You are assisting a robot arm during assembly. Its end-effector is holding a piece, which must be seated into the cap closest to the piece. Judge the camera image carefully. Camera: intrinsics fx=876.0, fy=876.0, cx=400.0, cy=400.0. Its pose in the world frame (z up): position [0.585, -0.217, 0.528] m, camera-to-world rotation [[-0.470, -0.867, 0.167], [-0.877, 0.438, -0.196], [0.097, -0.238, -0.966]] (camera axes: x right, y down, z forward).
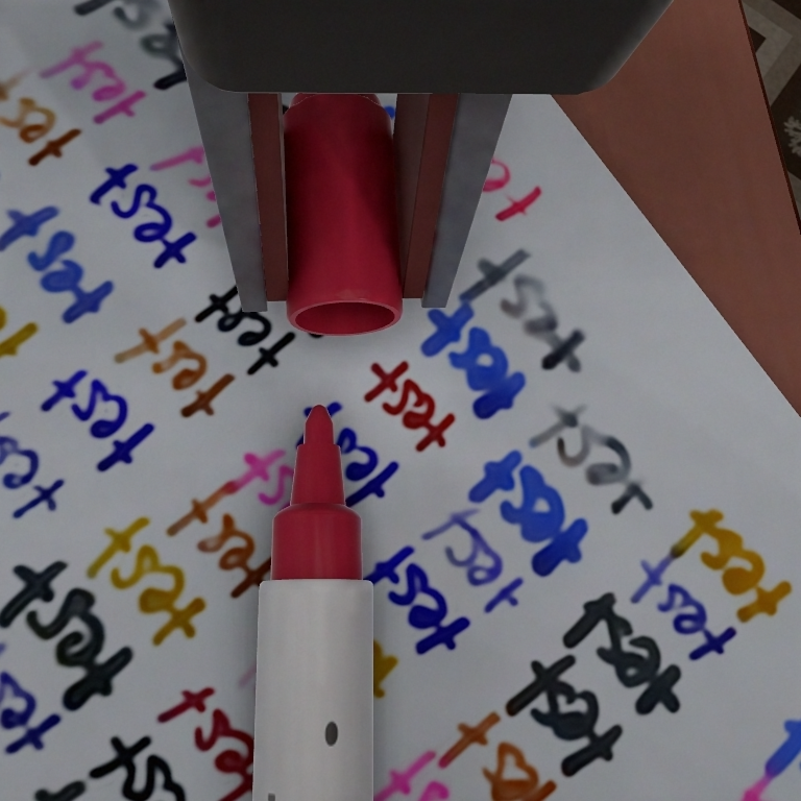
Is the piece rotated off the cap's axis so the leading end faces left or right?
Right
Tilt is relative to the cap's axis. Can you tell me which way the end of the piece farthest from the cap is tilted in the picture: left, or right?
Left
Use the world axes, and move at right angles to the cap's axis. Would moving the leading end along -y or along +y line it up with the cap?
-y
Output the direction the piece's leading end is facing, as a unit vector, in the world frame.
[0.88, -0.47, 0.00]
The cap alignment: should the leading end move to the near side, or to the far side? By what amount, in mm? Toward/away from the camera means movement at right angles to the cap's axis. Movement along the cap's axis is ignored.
14.1 mm to the near side
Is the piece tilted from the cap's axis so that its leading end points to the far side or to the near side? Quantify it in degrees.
1 degree to the far side
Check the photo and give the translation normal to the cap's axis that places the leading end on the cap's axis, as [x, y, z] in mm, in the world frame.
[-1.7, -3.4, 14.2]
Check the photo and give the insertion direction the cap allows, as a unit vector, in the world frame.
[0.91, -0.42, 0.01]
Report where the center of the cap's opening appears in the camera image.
(345, 319)
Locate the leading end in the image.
(319, 403)
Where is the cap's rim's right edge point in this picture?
(395, 317)
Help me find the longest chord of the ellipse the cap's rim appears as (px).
100
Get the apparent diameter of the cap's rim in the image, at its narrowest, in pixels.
32
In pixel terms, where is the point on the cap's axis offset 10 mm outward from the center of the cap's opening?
(348, 388)
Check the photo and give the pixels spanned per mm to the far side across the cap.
2.3
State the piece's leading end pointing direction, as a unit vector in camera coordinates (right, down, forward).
[-0.01, -0.97, 0.24]
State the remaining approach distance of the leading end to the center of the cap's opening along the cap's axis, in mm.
8.7 mm
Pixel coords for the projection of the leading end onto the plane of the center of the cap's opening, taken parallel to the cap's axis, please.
(317, 349)
